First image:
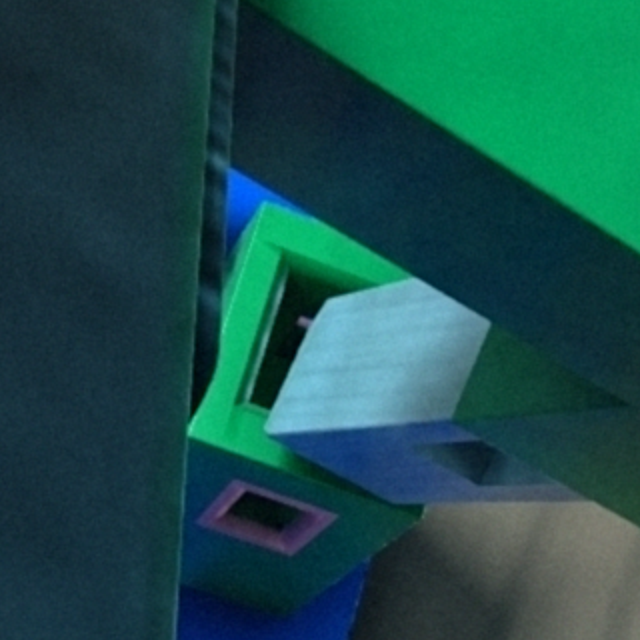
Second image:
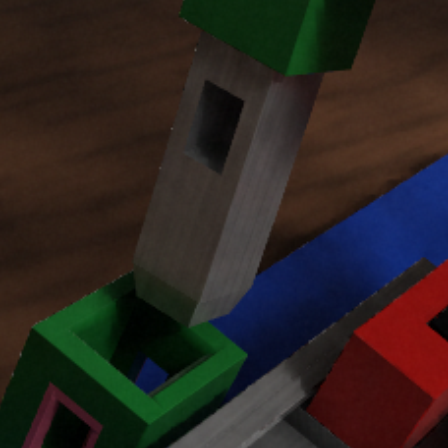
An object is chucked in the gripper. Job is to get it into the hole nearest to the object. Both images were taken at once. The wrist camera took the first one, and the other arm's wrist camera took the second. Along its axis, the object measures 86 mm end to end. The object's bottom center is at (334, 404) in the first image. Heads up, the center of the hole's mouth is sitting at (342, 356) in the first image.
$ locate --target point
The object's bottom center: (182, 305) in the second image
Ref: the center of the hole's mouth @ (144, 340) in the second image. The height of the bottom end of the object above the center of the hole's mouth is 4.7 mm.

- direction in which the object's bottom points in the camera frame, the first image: [-0.49, 0.10, 0.86]
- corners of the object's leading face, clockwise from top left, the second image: (131, 295), (178, 281), (232, 315), (188, 330)
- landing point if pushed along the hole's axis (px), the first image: (320, 419)
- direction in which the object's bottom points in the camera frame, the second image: [-0.38, 0.84, 0.39]
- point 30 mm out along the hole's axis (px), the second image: (209, 206)
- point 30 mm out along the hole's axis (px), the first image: (447, 240)
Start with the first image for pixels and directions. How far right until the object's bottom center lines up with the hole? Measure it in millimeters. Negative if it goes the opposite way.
+2.0
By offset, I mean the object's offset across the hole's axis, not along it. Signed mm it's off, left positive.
2.0 mm
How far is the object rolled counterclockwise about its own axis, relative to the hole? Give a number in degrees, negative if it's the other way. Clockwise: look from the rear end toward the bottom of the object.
-5
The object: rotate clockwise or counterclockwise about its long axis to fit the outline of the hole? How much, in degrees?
counterclockwise, 5°
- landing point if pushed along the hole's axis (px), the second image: (173, 324)
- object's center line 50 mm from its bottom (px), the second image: (274, 19)
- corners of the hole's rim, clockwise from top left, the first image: (286, 254), (439, 312), (399, 460), (239, 403)
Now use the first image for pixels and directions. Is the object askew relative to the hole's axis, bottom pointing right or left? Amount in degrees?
left, 9°
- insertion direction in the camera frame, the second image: [-0.49, 0.66, 0.57]
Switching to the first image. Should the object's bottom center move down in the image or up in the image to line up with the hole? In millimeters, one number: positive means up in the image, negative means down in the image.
+6.6
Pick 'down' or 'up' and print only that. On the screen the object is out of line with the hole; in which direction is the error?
down
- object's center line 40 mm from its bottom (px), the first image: (562, 376)
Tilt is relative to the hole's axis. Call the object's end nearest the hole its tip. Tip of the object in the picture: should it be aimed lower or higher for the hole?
lower
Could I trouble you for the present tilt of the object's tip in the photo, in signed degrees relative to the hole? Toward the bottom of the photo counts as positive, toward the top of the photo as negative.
-13°
